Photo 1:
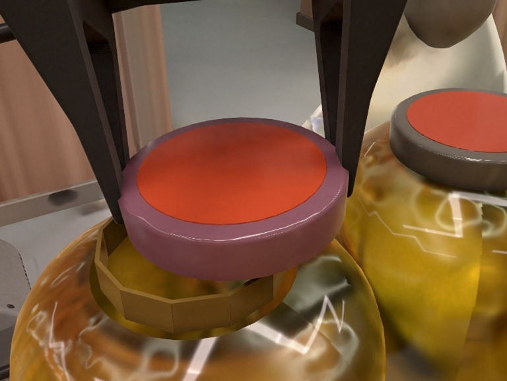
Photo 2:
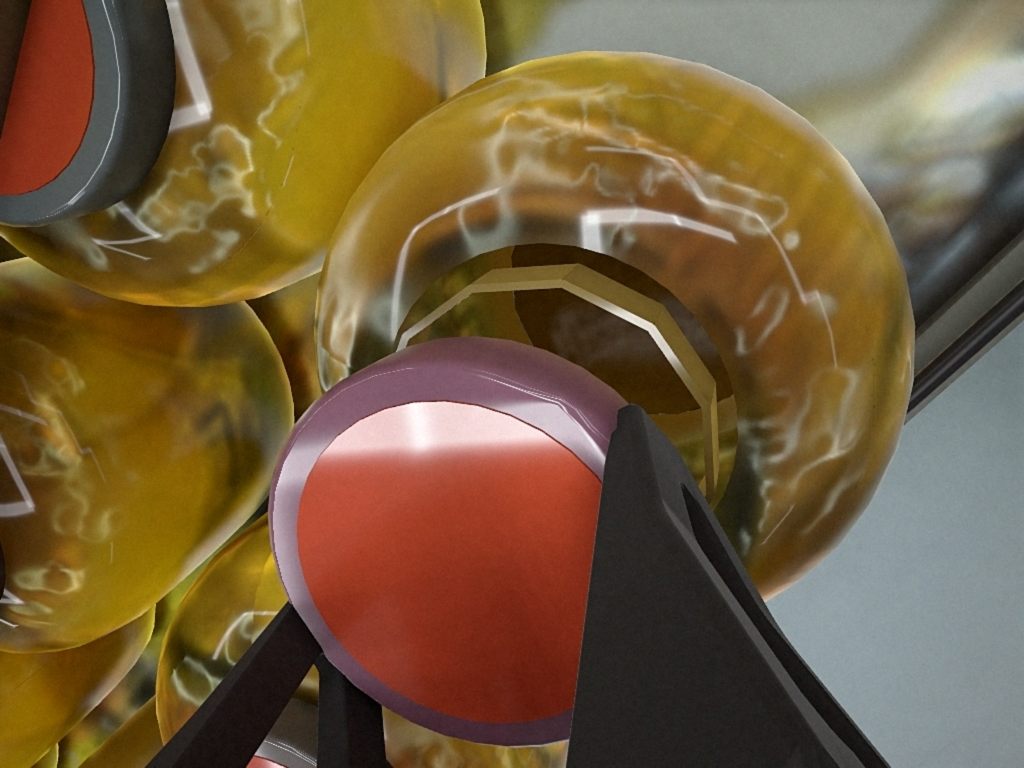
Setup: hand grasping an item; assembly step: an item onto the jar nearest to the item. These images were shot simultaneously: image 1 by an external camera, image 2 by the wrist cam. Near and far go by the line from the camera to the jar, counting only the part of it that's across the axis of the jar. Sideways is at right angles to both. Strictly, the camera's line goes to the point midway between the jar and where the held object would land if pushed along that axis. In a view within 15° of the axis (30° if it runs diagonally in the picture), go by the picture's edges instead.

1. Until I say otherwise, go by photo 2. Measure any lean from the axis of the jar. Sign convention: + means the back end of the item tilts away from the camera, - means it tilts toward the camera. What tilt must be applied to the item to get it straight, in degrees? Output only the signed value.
+3.1

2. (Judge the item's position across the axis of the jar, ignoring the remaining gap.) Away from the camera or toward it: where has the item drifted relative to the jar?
Away from it
